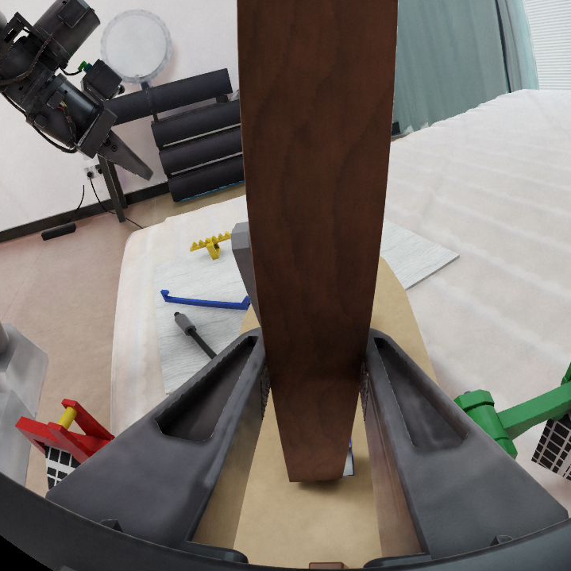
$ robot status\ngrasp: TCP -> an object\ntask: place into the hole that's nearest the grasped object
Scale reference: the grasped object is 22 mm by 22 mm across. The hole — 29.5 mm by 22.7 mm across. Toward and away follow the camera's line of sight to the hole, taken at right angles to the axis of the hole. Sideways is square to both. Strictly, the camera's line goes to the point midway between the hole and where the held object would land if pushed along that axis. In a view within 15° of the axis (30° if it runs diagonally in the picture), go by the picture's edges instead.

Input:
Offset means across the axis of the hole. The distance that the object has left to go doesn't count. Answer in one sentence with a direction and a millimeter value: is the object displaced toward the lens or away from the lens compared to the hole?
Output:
It is displaced 5.3 mm toward the lens.
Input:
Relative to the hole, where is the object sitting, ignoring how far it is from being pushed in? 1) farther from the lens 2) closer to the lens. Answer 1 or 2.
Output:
2
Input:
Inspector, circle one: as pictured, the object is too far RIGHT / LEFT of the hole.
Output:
Left
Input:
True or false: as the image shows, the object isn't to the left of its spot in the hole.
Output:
False
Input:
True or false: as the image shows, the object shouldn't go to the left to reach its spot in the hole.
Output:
True
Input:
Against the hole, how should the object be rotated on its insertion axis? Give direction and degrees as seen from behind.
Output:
Clockwise 5.0°
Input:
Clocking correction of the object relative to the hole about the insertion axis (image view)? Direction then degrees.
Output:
CW 5.0 deg
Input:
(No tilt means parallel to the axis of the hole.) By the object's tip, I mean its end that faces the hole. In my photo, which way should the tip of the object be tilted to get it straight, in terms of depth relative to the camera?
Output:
Toward the camera
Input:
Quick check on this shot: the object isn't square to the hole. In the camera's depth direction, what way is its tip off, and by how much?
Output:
Away from the camera, 11.6°
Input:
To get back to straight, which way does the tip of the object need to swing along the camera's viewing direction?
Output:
Toward the camera
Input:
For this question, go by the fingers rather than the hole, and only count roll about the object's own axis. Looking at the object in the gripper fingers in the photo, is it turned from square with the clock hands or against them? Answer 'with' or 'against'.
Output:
against
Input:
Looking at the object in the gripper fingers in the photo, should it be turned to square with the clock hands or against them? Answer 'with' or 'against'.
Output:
with
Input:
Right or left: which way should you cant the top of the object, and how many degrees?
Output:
Left, 9.1 degrees
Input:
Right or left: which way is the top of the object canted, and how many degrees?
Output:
Right, 9.1 degrees
